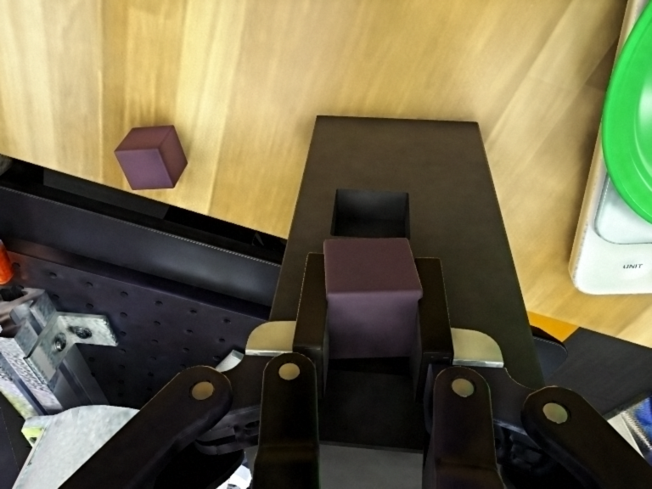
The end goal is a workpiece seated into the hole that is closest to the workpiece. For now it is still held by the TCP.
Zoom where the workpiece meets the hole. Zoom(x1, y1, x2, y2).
zoom(260, 240, 450, 430)
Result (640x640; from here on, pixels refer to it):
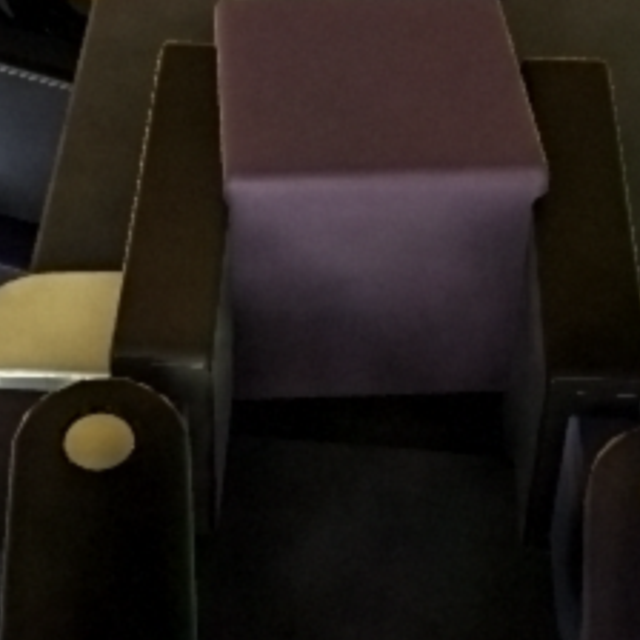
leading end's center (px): (359,294)
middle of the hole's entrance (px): (354,303)
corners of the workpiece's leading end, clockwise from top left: (217,205), (475,198), (521,395), (226,405)
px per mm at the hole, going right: 10.8
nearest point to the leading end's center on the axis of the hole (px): (355,291)
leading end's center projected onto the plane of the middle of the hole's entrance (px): (358,306)

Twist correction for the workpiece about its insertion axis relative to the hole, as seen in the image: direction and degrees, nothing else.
clockwise 8°

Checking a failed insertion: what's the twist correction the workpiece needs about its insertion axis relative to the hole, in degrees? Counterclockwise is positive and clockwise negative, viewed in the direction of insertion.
-8°

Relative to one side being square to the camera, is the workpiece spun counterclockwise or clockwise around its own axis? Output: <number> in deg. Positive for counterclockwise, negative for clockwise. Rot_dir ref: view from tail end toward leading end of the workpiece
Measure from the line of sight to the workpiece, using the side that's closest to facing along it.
+8

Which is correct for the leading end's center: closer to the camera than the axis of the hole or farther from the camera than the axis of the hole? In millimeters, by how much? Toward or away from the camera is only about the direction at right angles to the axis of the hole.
closer, 0.3 mm

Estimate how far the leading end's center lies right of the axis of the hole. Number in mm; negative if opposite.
+0.4

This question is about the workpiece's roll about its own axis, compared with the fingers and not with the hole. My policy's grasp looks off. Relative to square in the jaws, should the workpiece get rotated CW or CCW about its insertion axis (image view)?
CW

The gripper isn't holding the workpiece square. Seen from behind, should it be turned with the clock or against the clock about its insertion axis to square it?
It should be turned with the clock.

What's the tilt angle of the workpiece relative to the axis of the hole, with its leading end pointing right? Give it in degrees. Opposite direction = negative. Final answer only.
+1

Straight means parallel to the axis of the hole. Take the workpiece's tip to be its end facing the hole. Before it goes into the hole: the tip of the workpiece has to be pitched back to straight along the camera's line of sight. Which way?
Away from the lens

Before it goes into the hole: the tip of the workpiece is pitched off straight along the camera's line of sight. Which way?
Toward the lens
